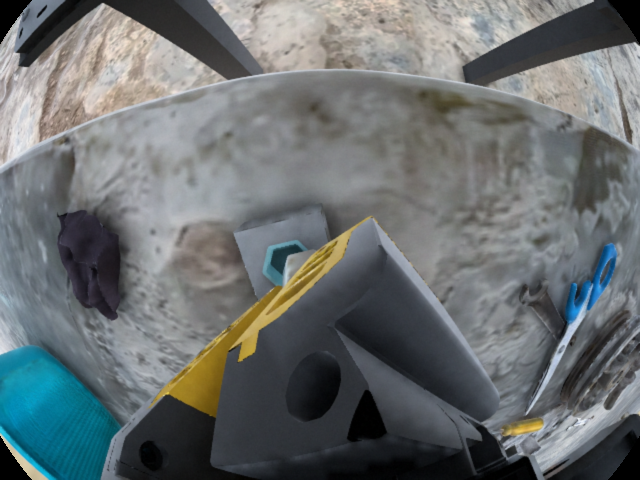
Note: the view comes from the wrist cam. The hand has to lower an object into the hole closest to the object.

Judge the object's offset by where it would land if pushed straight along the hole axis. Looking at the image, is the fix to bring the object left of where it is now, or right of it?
The fix is to bring it left.

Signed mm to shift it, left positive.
7 mm

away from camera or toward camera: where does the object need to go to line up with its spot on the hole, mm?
away from camera, 3 mm

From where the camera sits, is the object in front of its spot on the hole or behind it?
in front

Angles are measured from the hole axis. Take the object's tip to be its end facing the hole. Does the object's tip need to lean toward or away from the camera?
It needs to lean away from the camera.

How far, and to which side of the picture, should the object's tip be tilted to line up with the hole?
11° to the right

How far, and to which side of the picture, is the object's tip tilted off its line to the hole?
11° to the left

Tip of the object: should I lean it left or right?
Right.
